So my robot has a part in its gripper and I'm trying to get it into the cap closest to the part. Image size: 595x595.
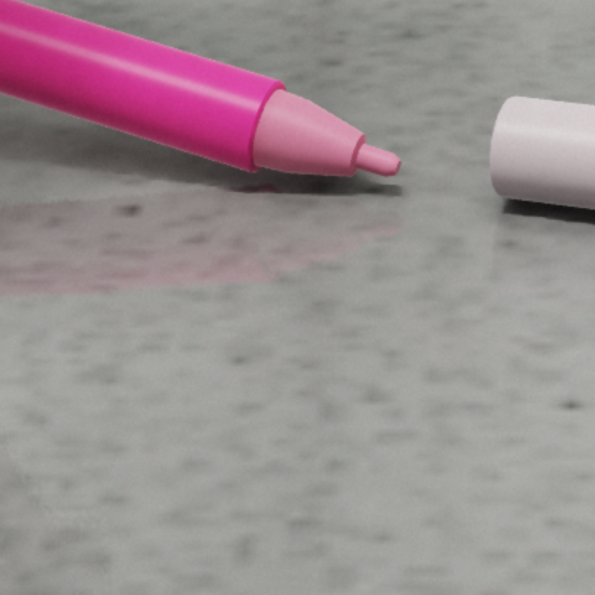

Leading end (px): [398, 167]
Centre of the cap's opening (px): [507, 146]
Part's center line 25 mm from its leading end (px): [255, 123]
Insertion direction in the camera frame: [0.91, 0.13, -0.39]
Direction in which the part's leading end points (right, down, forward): [0.91, 0.30, -0.27]

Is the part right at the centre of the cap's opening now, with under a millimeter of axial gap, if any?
No
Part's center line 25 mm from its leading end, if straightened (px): [255, 149]

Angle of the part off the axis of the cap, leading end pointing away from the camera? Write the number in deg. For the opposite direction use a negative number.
7

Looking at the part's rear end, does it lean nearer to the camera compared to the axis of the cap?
Yes

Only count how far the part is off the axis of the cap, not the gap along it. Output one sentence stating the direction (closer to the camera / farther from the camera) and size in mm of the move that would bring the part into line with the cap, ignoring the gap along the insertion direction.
Move it 2.8 mm farther from the camera.

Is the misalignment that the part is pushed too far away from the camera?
No
